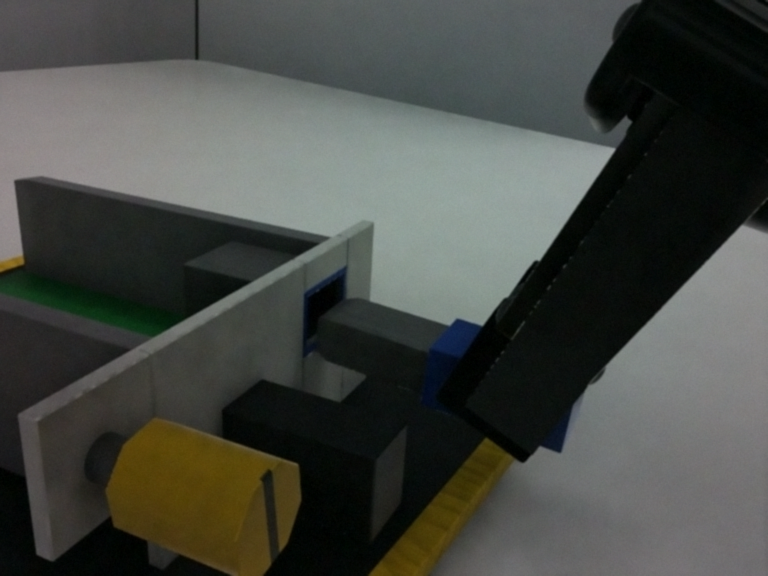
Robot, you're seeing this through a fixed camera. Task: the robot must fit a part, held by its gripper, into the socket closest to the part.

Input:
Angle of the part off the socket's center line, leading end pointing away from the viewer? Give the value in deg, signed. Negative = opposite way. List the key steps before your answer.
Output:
Leading end at [328, 324]
30 mm back along its center line: [474, 371]
If it were straight, that would be at [475, 361]
The difference has a component of 1.5 px away from the viewer
At about 1.37 px/mm, that's 1.5 / 1.37 = 1.1 mm
Its tail end leans asin(1.1 / 30) = 2° that way, so its leading end points toward the viewer
So: -2
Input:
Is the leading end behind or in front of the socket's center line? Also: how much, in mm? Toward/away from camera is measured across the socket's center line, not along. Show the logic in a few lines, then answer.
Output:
Leading end at [328, 324], socket at [325, 311]
Gap along the axis ≈ 2.4 mm
Pushed straight in, it lands at [318, 321]
Its miss has a component of 4.6 px toward the viewer
Scale that way ≈ 2.21 px/mm
Offset = 4.6 / 2.21 = 2.1 mm
So: In front, 2.1 mm
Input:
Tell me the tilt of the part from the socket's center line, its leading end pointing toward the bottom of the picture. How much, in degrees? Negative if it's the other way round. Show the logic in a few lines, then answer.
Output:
Leading end at [328, 324]
30 mm back along its center line: [474, 371]
If it were straight, that would be at [475, 361]
The difference has a component of 10.2 px toward the bottom of the picture
At about 5.56 px/mm, that's 10.2 / 5.56 = 1.8 mm
Its tail end leans asin(1.8 / 30) = 3° that way, so its leading end points toward the top of the picture
So: -3
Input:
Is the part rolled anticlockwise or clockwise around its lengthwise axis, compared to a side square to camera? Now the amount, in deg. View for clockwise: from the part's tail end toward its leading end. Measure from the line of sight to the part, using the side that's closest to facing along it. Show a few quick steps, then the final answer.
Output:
Across its leading end, its midline runs from [327, 342] to [330, 305]
Square to the camera, that would run from [322, 343] to [335, 304]
So it's rolled about 31° anticlockwise
So: Anticlockwise, 31°
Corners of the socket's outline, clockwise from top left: [309, 298], [342, 276], [340, 323], [307, 348]
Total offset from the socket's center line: 3.1 mm
